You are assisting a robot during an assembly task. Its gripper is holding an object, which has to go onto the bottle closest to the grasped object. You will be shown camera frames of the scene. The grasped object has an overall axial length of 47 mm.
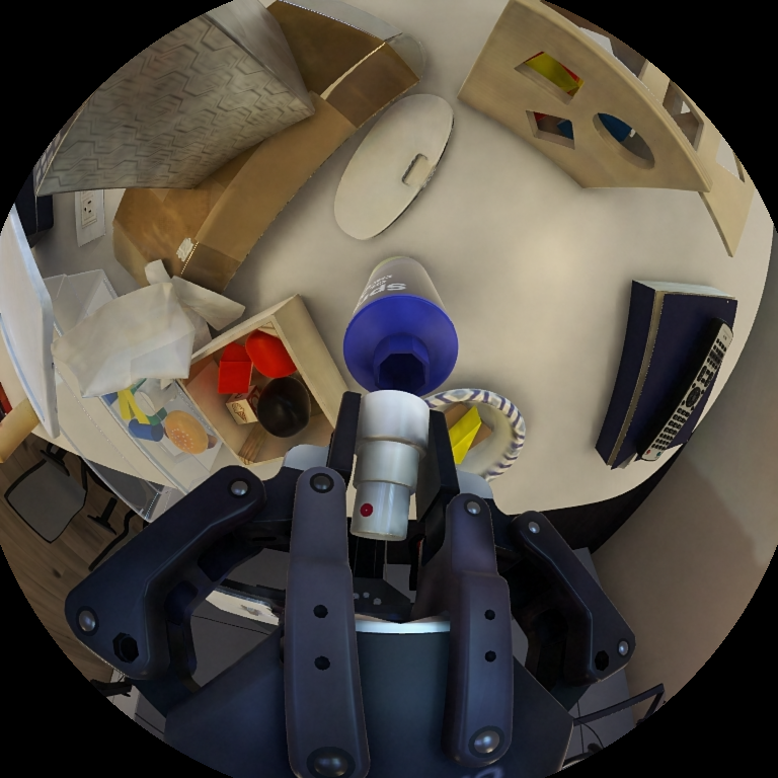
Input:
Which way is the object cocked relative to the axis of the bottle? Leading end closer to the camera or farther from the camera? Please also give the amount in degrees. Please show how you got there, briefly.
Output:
Leading end at (393, 410)
30 mm back along its center line: (385, 487)
If it were straight, that would be at (391, 470)
The difference has a component of 22.6 px farther from the camera
At about 2.01 px/mm, that's 22.6 / 2.01 = 11.2 mm
Its back end leans asin(11.2 / 30) = 22° that way, so its leading end points closer to the camera
So: 22° closer
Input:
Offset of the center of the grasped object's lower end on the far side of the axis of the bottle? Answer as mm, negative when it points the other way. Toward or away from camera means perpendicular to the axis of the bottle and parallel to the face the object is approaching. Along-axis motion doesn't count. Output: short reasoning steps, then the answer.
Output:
Leading end at (393, 410), bottle at (401, 375)
Gap along the axis ≈ 6.7 mm
Pushed straight on, it lands at (393, 400)
Its miss has a component of 24.9 px farther from the camera
Scale that way ≈ 2.2 px/mm
Offset = 24.9 / 2.2 = 11.3 mm
So: +11.3
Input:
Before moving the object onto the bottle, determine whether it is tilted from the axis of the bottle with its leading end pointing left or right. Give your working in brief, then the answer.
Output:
Leading end at (393, 410)
30 mm back along its center line: (385, 487)
If it were straight, that would be at (391, 470)
The difference has a component of 7.6 px left
At about 3.2 px/mm, that's 7.6 / 3.2 = 2.4 mm
Its back end leans asin(2.4 / 30) = 5° that way, so its leading end points right
So: right
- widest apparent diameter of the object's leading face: 73 px
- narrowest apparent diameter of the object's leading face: 38 px
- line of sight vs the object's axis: 59°
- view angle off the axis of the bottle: 30°
